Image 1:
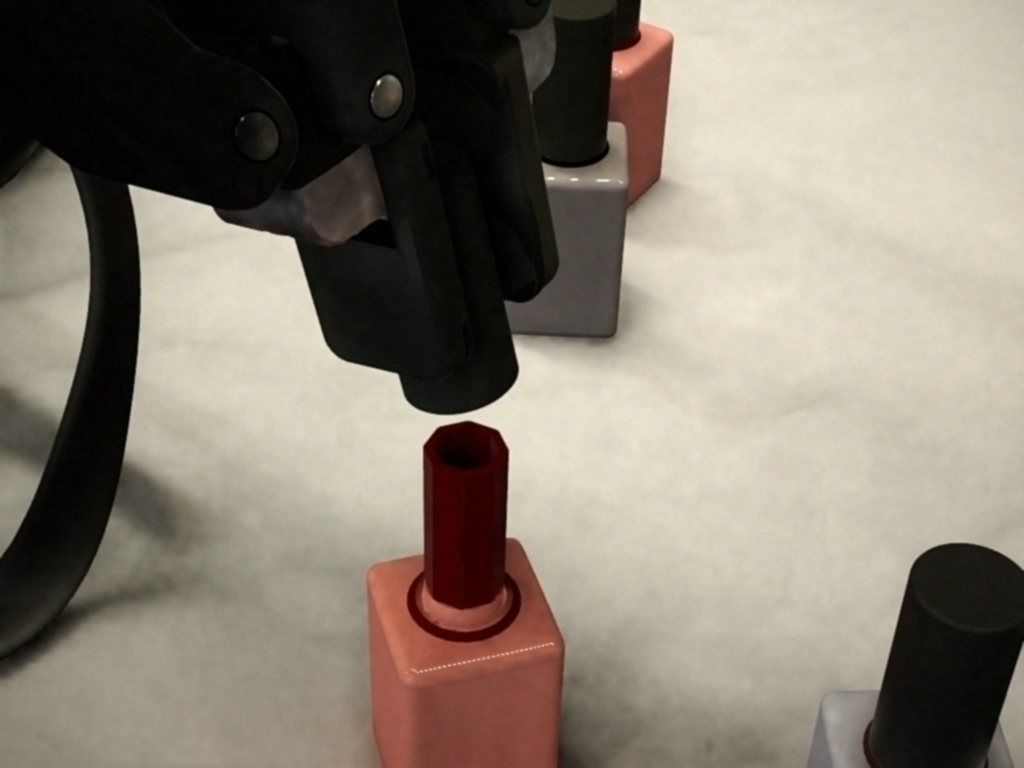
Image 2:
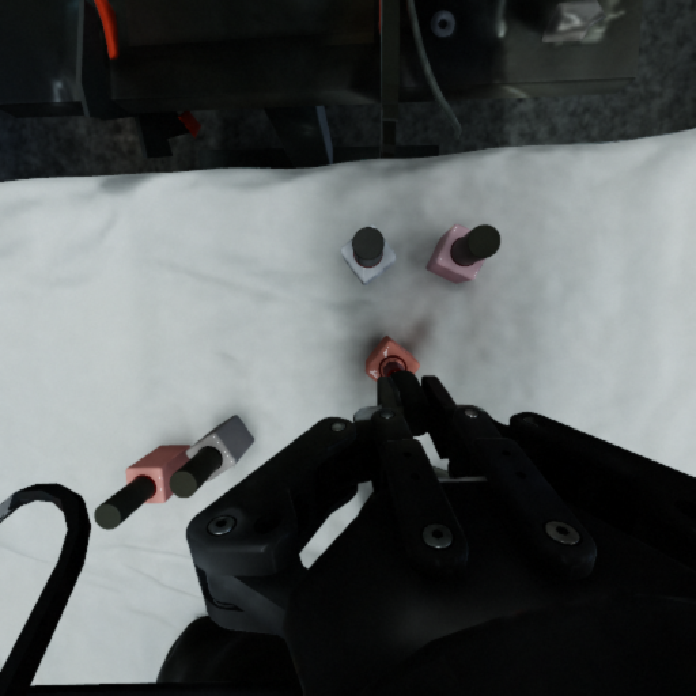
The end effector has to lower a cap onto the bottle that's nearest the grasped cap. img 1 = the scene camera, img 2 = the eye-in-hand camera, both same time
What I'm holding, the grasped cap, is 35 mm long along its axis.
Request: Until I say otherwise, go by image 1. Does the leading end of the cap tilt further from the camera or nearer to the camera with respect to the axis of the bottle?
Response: Nearer
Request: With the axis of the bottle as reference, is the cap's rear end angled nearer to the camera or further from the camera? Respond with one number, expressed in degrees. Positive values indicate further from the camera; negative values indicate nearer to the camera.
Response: 4.0
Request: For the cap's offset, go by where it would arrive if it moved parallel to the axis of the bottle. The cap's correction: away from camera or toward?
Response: Away from the camera.
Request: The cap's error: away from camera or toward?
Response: Toward the camera.
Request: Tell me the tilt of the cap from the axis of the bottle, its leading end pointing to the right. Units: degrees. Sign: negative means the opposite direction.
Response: 12.2
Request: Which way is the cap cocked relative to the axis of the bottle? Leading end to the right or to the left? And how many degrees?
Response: Right, 12.2 degrees
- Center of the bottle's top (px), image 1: [466, 448]
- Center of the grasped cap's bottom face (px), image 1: [461, 379]
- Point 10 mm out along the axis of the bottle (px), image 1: [466, 396]
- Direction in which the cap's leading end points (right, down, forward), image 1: [0.19, 0.80, 0.58]
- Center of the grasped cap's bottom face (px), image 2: [402, 385]
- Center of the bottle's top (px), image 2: [396, 379]
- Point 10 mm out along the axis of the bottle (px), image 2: [398, 383]
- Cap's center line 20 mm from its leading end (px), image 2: [409, 403]
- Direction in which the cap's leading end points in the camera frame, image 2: [-0.02, -0.33, 0.95]
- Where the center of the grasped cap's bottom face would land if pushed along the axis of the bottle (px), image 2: [399, 379]
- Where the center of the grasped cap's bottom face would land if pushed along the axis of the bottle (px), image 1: [460, 454]
